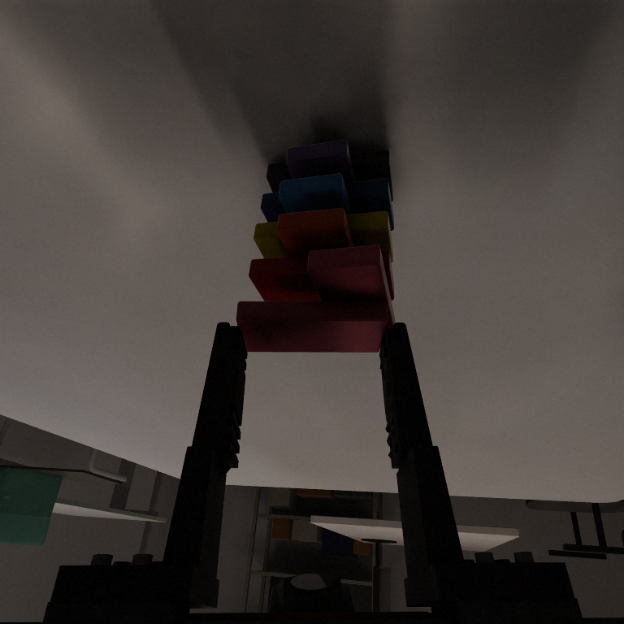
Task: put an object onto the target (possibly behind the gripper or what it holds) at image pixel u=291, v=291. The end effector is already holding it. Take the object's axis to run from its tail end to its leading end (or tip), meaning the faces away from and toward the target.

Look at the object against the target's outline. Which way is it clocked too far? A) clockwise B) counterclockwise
A

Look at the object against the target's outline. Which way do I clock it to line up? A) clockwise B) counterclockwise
B

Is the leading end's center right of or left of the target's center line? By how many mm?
7 mm right

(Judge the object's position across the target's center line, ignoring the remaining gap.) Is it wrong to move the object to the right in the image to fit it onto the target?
Yes

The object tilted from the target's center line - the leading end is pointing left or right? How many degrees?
4° left

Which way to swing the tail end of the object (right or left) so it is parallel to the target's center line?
left

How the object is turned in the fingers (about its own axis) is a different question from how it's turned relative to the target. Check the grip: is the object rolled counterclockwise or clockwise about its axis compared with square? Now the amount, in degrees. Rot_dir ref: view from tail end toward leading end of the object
0°

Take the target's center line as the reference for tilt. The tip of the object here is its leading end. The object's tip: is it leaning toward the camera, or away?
away

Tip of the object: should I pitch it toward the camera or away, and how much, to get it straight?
Toward, 5°
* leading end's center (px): (311, 318)
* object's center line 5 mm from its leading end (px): (311, 332)
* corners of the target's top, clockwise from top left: (246, 276), (320, 271), (332, 304), (266, 307)
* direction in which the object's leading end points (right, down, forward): [-0.01, -0.84, 0.55]
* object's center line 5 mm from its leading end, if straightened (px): (310, 333)
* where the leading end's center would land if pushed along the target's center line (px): (314, 291)
